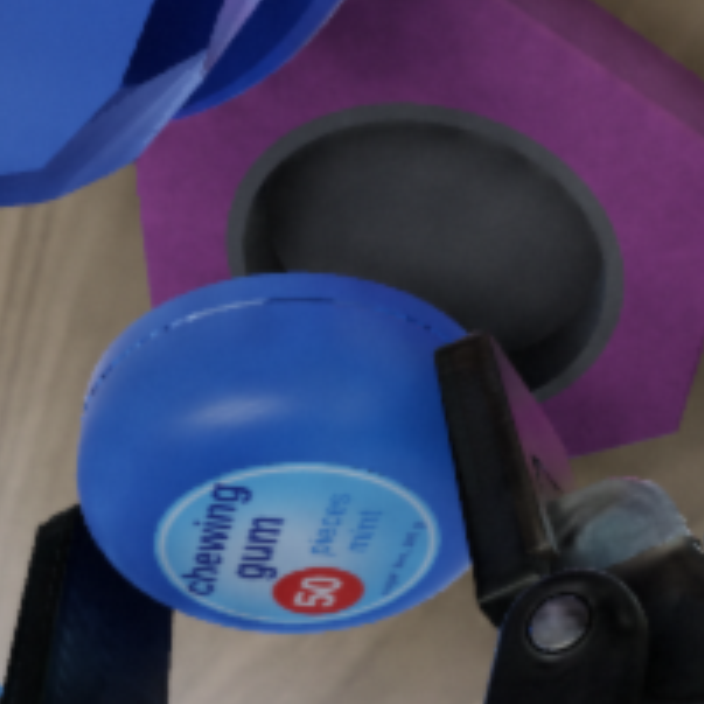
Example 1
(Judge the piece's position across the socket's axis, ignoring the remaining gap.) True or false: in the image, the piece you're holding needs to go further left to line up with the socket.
False
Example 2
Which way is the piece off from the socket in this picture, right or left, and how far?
Left, 11 mm
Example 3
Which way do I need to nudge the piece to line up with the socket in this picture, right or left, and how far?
Right, 11 mm
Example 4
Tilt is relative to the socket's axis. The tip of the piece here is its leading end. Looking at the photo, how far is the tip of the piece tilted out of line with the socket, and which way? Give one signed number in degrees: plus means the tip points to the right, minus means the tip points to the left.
-16°
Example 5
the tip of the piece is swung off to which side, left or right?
left
